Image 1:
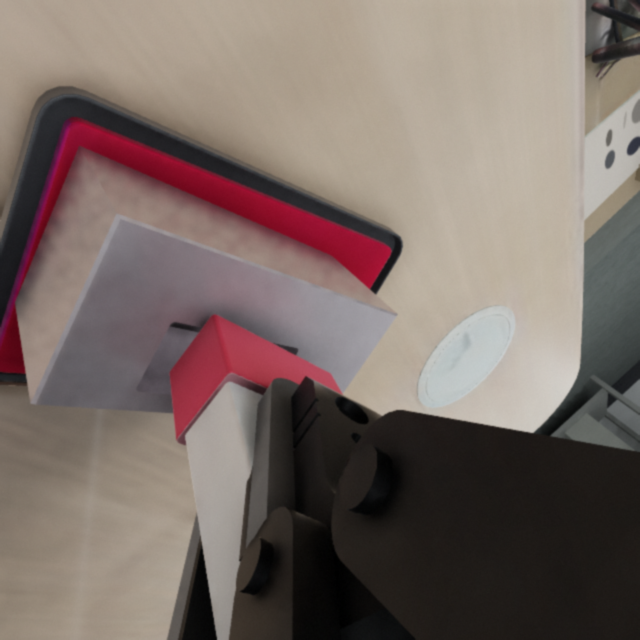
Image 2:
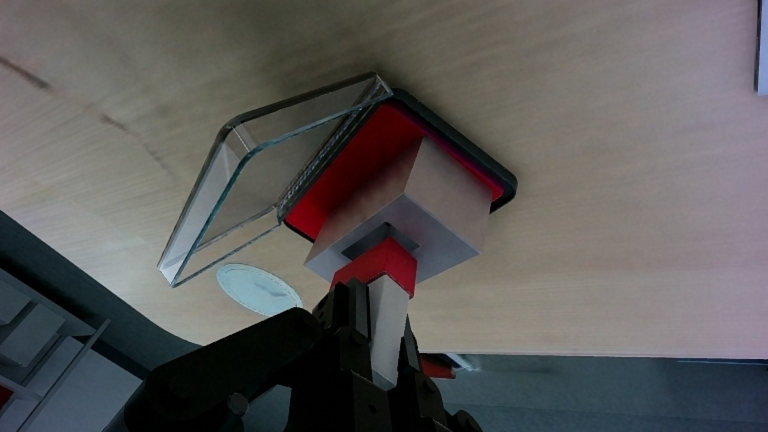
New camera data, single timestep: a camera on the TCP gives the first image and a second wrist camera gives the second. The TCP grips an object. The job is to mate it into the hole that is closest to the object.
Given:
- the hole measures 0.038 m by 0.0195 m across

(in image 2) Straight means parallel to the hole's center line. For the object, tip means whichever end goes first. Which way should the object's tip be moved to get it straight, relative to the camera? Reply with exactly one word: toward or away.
toward
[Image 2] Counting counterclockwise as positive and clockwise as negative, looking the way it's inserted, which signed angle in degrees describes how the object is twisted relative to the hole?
-7°
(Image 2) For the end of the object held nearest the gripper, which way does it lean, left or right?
right
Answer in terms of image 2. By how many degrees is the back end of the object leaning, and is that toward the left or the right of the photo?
5°, toward the right.
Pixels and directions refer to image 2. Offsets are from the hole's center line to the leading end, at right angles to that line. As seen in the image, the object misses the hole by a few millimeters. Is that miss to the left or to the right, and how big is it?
To the right, 1.4 mm
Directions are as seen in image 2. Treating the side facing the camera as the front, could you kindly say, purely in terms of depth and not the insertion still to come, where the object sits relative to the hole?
Behind it
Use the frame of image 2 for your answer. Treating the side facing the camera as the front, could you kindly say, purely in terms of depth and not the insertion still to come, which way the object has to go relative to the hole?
Toward the front
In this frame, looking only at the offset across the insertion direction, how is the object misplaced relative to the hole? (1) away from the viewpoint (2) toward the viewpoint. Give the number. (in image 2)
1
